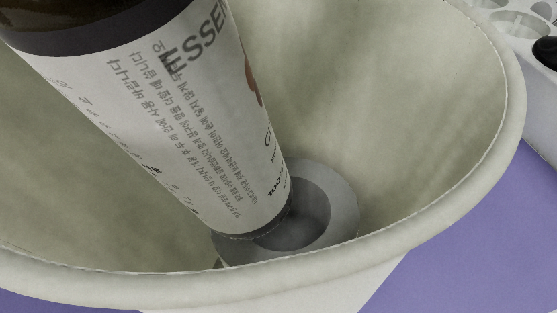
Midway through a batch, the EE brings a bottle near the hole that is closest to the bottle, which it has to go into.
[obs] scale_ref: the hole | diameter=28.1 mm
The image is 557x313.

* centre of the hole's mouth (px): (286, 210)
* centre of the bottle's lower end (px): (249, 198)
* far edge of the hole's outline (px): (278, 176)
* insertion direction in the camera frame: [-0.05, 0.60, 0.80]
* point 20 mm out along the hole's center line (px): (281, 168)
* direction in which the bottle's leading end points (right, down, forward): [0.06, 0.44, 0.90]
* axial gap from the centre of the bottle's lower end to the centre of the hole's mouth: 14.6 mm
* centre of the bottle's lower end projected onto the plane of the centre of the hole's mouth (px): (256, 227)
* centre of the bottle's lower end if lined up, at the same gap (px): (282, 181)
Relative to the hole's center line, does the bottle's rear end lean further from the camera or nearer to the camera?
nearer
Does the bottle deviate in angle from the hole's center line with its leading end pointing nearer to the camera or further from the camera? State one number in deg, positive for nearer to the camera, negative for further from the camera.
-9
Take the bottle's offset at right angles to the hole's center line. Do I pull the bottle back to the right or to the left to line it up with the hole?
right
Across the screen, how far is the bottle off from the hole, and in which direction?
9.6 mm to the left
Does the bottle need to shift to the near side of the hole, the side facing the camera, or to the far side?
far
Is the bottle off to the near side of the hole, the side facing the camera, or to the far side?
near
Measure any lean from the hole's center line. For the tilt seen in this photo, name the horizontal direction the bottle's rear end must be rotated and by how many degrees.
Right, 9°
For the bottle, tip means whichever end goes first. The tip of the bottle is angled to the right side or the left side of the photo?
It is angled to the right side.
